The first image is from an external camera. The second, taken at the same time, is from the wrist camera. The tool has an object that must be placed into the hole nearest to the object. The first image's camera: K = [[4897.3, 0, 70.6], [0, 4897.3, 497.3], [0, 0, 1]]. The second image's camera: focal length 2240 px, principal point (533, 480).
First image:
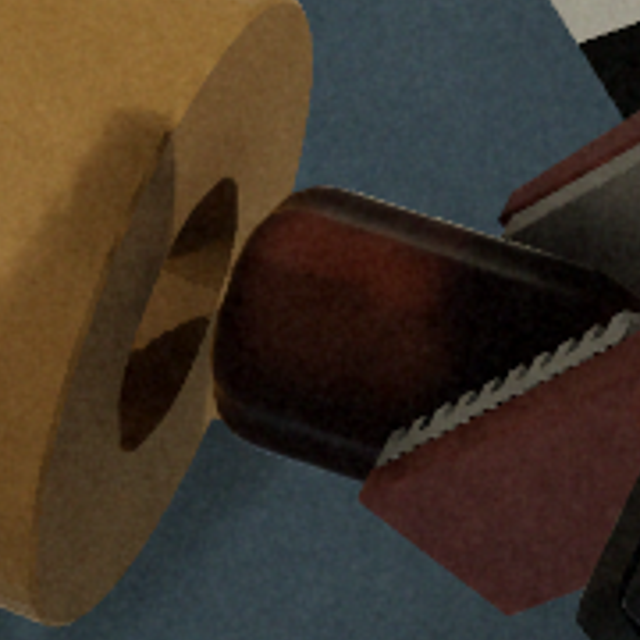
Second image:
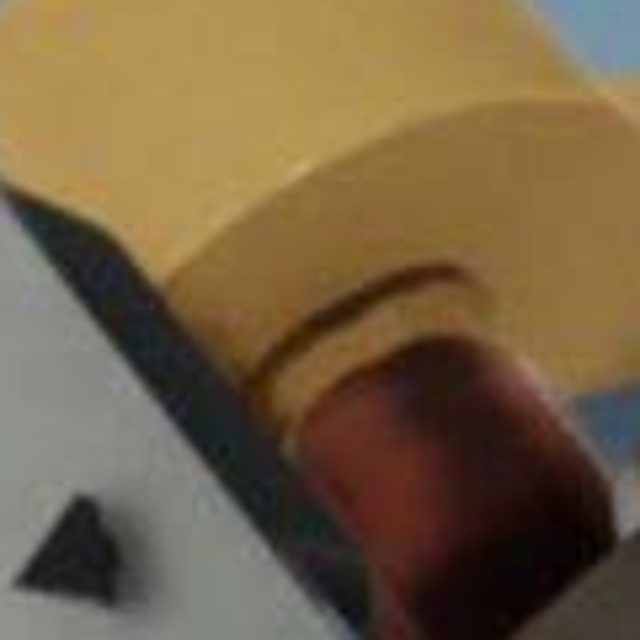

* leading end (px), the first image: (245, 300)
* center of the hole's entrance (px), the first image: (178, 315)
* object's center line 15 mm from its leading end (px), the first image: (388, 348)
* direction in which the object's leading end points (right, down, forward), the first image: [-0.90, -0.31, 0.30]
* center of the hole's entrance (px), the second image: (358, 383)
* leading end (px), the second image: (379, 417)
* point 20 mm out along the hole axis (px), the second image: (485, 554)
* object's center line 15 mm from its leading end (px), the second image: (472, 547)
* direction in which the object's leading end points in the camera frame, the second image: [-0.53, -0.71, 0.46]
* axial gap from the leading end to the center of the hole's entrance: 6.6 mm
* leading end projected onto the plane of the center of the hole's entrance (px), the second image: (337, 361)
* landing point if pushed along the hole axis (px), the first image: (183, 277)
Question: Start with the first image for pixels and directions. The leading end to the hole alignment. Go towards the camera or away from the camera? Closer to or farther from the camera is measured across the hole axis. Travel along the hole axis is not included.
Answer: away
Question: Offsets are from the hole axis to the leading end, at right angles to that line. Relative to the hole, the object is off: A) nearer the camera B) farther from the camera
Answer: A
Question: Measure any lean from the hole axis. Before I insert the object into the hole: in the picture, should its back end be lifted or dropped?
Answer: Dropped
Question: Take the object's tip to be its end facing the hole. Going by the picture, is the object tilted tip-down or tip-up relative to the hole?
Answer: tip-down
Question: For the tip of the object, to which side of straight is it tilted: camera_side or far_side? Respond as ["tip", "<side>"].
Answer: ["tip", "far_side"]
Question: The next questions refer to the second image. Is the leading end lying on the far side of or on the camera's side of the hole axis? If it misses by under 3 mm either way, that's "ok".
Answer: camera's side
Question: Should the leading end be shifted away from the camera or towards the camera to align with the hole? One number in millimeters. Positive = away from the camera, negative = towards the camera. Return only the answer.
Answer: 5.4
